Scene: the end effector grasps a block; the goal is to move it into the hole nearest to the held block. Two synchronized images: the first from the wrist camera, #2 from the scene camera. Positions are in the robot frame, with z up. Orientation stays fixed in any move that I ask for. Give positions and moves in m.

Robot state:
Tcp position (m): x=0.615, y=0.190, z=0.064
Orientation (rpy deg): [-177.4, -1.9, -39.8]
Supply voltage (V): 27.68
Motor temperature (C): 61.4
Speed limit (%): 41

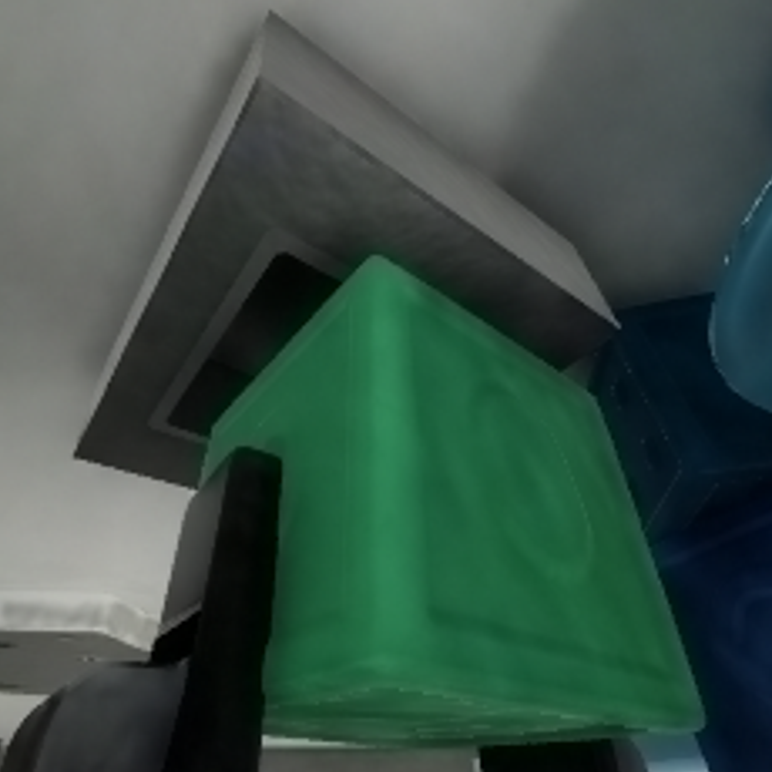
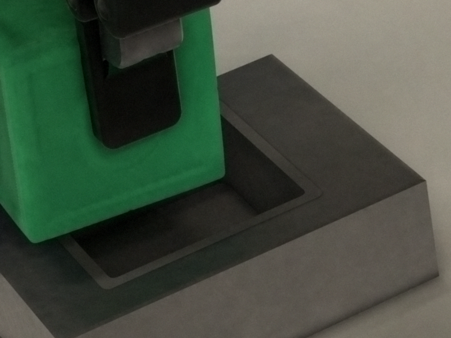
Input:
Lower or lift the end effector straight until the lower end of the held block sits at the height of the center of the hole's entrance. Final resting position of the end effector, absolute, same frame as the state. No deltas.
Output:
x=0.615, y=0.190, z=0.051
